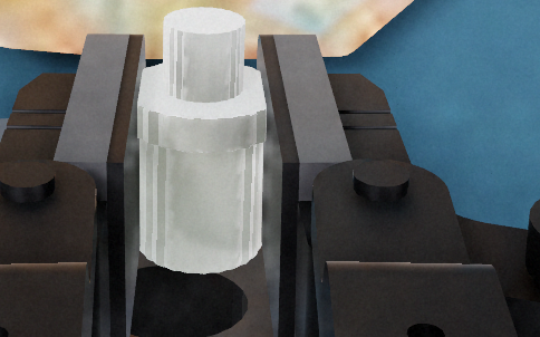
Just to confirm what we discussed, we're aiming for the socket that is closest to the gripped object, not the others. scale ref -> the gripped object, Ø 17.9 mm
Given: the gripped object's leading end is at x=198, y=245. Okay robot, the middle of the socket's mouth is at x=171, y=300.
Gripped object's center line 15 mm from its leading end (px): x=201, y=127
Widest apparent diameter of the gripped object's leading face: 126 px
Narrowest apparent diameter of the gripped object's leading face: 62 px
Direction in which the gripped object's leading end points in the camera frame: [-0.03, 0.95, 0.30]
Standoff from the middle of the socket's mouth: 10.1 mm
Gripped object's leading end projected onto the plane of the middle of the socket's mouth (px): x=196, y=322
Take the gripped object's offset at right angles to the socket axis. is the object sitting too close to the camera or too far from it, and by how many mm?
too close to the camera, 5.1 mm
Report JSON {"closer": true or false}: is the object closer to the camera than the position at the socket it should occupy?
{"closer": true}
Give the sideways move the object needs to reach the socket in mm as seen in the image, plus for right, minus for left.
-3.1 mm
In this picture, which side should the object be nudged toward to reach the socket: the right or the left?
It should be nudged toward the left.
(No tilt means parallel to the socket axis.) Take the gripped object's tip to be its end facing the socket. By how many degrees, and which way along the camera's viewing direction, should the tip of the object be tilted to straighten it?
2° toward the camera
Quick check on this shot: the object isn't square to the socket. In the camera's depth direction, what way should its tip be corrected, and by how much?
Toward the camera, 2°
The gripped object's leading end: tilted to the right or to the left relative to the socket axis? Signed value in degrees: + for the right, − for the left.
0
